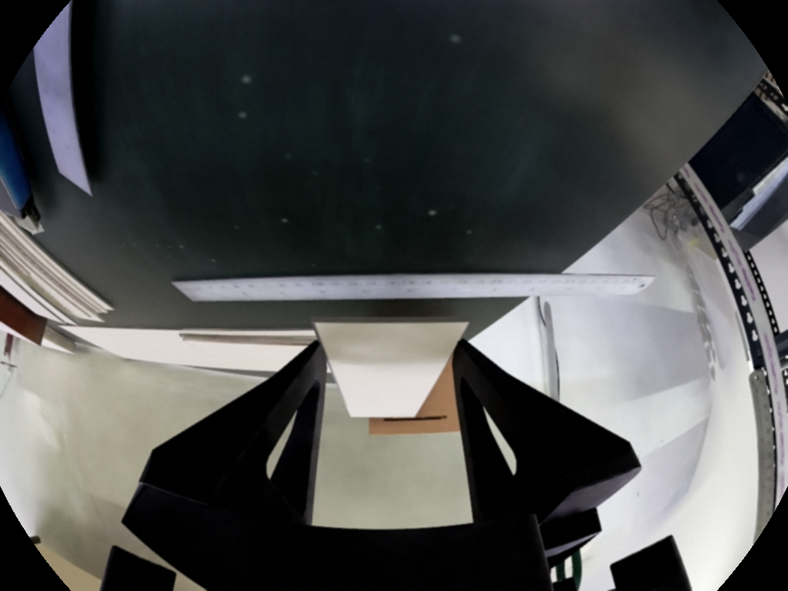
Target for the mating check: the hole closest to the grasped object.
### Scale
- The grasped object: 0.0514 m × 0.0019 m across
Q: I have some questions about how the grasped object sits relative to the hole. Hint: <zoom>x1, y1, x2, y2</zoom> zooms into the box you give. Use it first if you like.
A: <zoom>310, 290, 510, 490</zoom>
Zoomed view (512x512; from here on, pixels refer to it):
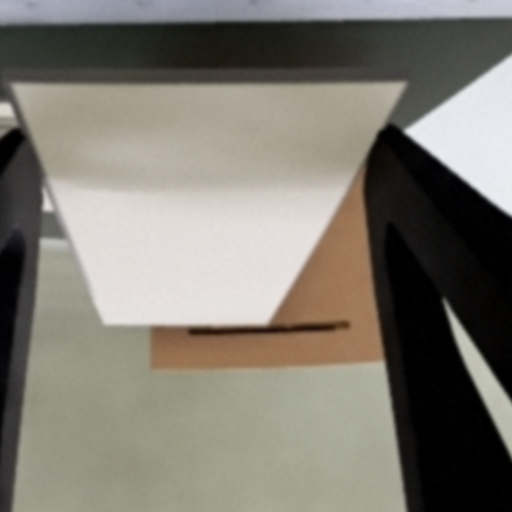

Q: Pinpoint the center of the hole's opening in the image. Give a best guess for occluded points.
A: (269, 328)

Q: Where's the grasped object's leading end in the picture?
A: (186, 322)

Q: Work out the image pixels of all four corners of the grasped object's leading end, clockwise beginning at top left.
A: (104, 319), (267, 318), (267, 324), (104, 325)

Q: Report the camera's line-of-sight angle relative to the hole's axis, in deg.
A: 7 degrees

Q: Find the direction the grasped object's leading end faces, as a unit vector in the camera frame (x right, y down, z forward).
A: [-0.05, 0.55, 0.83]

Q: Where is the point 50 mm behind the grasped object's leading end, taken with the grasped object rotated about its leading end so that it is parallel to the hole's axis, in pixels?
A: (186, 311)

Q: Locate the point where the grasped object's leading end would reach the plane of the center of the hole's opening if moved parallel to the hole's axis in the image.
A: (186, 323)

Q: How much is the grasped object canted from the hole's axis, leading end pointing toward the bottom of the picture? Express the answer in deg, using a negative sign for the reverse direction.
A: 7

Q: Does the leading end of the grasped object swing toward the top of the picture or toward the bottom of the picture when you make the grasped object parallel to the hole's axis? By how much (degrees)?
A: Up, 7 degrees

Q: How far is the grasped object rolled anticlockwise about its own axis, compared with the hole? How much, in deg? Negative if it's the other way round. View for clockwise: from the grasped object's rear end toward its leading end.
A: 0

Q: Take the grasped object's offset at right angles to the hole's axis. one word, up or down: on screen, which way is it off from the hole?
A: up

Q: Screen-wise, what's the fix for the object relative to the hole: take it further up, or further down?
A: Take it further down on the screen.

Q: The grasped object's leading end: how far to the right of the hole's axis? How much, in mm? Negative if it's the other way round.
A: -26.7
